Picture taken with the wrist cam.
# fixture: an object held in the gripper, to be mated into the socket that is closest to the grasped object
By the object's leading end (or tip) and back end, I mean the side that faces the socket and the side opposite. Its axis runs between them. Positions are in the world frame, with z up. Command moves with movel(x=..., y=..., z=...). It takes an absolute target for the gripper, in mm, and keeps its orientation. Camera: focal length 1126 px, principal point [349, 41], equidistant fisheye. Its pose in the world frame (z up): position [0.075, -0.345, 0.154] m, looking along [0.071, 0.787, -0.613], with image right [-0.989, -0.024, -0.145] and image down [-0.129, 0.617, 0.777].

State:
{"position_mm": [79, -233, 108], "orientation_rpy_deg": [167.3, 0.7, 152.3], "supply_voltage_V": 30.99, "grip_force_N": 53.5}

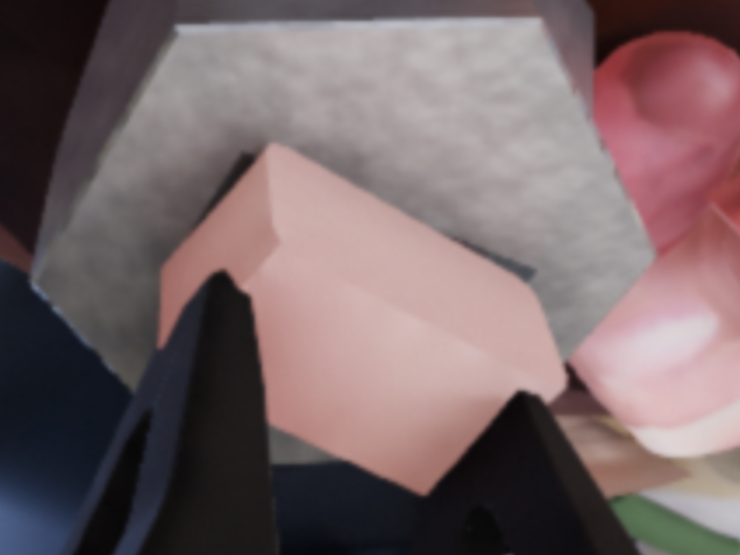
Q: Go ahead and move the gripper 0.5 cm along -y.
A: movel(x=79, y=-238, z=108)
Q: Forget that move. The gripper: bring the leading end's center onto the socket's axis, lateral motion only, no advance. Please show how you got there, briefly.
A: Now at [79, -233, 108]
Move by [0, 2, 1]
x: 79 + 0 = 79
y: -233 + 2 = -231
z: 108 + 1 = 109
So: movel(x=79, y=-231, z=109)
